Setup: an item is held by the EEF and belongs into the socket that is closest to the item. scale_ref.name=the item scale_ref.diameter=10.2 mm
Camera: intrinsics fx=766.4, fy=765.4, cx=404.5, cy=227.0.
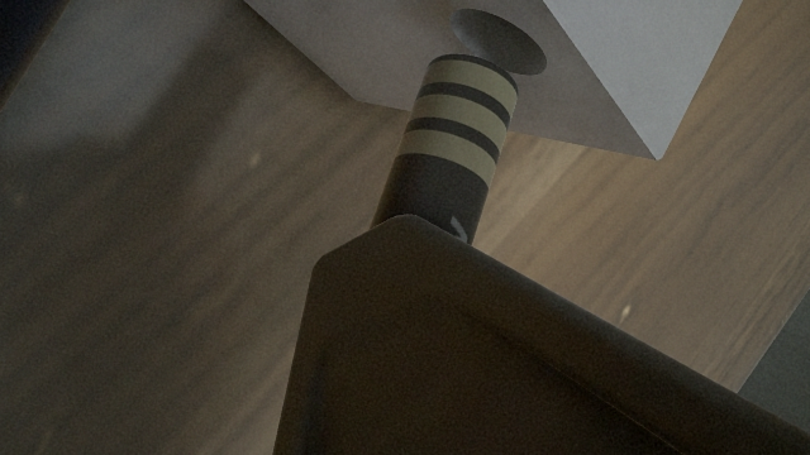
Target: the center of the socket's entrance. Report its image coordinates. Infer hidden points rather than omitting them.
(497, 43)

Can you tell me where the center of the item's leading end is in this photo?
(475, 72)

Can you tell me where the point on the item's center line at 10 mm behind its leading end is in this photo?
(448, 153)

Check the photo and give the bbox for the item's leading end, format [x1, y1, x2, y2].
[430, 43, 522, 98]

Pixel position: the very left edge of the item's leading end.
(431, 54)

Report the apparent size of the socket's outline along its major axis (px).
109

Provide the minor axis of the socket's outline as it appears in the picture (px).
45

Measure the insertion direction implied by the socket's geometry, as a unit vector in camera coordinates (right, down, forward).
[0.48, -0.86, 0.15]

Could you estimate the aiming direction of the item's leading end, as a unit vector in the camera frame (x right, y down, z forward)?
[0.31, -0.90, 0.30]

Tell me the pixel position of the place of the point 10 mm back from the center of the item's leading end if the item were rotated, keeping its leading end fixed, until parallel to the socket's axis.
(431, 151)

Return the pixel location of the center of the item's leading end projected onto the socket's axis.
(484, 67)

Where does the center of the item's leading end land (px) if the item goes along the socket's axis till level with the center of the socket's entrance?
(488, 48)

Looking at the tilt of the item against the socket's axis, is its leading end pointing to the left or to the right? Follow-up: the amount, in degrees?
10° left

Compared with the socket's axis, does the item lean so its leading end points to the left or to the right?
Left

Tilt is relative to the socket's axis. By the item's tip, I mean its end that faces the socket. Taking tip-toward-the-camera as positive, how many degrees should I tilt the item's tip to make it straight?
9 degrees

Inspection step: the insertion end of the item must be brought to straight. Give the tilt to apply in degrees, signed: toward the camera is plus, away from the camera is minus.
9°

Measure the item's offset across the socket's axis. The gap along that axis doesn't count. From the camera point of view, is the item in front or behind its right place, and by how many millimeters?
Behind, 2.3 mm

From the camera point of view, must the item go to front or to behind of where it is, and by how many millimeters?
To front, 2.3 mm

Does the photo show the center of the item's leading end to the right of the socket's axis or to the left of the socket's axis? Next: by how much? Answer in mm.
0.5 mm left

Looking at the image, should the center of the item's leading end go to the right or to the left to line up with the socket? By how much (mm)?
0.5 mm right

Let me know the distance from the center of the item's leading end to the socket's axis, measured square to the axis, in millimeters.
2.4
